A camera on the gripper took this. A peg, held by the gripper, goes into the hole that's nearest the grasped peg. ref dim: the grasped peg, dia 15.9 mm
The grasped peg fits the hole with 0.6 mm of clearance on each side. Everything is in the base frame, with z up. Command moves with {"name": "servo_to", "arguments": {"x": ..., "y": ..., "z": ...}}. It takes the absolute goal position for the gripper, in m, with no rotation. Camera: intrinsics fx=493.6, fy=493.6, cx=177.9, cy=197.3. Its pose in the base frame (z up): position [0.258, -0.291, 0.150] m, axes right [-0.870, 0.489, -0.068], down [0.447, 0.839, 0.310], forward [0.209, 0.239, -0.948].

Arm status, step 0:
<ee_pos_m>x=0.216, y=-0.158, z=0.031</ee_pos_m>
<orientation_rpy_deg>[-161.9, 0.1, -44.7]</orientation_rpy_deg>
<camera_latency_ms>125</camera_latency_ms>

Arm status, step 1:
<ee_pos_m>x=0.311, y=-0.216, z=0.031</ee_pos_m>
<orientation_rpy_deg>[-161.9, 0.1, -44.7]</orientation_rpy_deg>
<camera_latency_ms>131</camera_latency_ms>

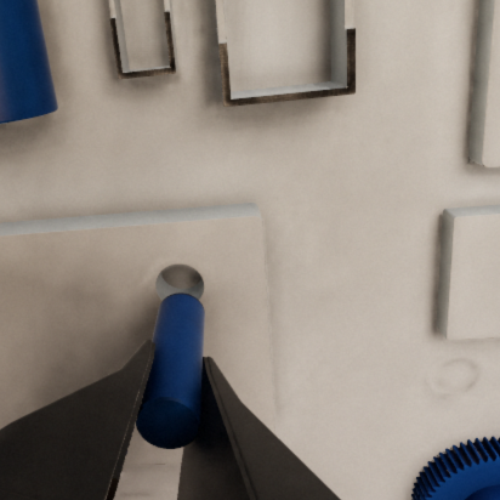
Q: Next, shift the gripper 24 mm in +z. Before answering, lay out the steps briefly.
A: Now at x=0.311, y=-0.216, z=0.031
Move by x=0.000, y=0.000, z=0.024
x: 0.311 + 0.000 = 0.311
y: -0.216 + 0.000 = -0.216
z: 0.031 + 0.024 = 0.055
Final answer: {"name": "servo_to", "arguments": {"x": 0.311, "y": -0.216, "z": 0.055}}
